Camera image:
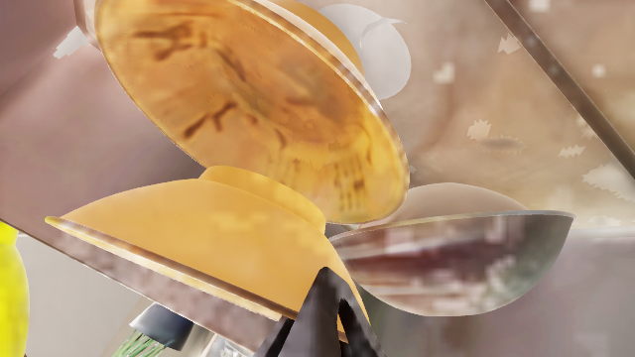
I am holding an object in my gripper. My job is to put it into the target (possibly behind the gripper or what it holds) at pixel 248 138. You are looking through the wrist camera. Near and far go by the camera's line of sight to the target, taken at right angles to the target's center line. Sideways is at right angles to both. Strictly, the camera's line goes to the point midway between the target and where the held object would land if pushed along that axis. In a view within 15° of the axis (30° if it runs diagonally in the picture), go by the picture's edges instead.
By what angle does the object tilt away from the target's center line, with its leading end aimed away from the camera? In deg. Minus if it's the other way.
-1
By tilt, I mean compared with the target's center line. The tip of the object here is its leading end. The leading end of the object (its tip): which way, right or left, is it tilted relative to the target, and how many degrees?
Left, 6°
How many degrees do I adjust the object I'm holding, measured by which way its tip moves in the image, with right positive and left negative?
6°
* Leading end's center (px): [265, 200]
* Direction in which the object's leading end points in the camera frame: [0.35, -0.85, 0.39]
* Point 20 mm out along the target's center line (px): [231, 162]
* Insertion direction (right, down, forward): [0.43, -0.80, 0.42]
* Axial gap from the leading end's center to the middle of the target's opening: 30.6 mm
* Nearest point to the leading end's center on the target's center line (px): [222, 176]
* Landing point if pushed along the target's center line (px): [289, 160]
